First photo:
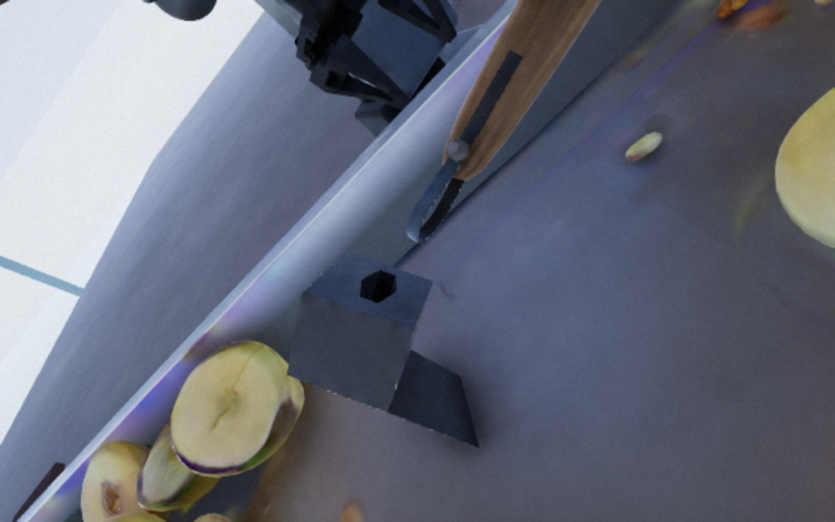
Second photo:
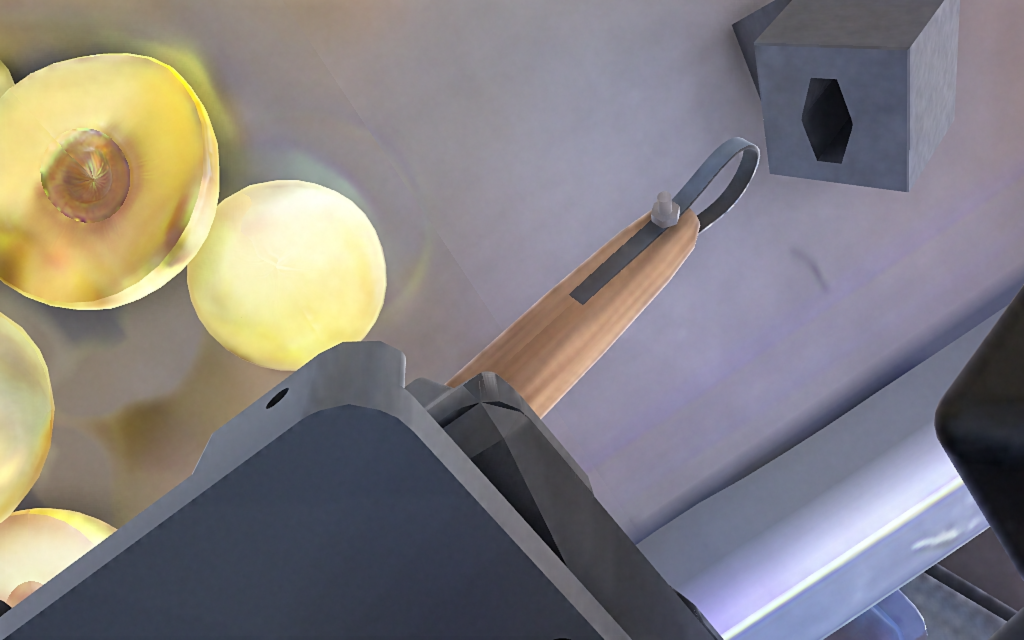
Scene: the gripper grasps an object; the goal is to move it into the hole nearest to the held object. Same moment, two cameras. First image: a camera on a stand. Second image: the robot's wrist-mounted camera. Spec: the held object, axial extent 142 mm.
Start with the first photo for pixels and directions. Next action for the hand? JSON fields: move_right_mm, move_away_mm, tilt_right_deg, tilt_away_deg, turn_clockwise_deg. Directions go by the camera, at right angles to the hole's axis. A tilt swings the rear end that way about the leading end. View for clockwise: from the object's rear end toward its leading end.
{"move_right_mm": -7.2, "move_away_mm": 5.9, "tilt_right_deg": -14, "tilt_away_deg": -5, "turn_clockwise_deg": 0}
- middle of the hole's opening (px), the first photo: x=379, y=285
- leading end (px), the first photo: x=414, y=239
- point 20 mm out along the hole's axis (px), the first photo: x=393, y=232
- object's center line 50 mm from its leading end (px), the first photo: x=504, y=90
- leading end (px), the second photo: x=753, y=151
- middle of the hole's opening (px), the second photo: x=826, y=121
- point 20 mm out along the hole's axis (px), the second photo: x=790, y=169
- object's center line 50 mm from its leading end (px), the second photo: x=605, y=293
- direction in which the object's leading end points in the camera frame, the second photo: [0.71, -0.67, 0.23]
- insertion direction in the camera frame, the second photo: [0.59, -0.66, 0.47]
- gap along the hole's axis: 21.7 mm
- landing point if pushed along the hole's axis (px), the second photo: x=793, y=101
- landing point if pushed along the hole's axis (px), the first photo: x=397, y=299
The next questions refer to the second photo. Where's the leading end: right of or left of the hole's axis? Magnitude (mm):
left, 9.3 mm
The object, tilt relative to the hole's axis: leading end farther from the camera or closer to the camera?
closer
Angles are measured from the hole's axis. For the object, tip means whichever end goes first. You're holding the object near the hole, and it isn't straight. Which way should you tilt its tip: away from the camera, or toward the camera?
away
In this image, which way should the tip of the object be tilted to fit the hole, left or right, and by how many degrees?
Left, 7 degrees
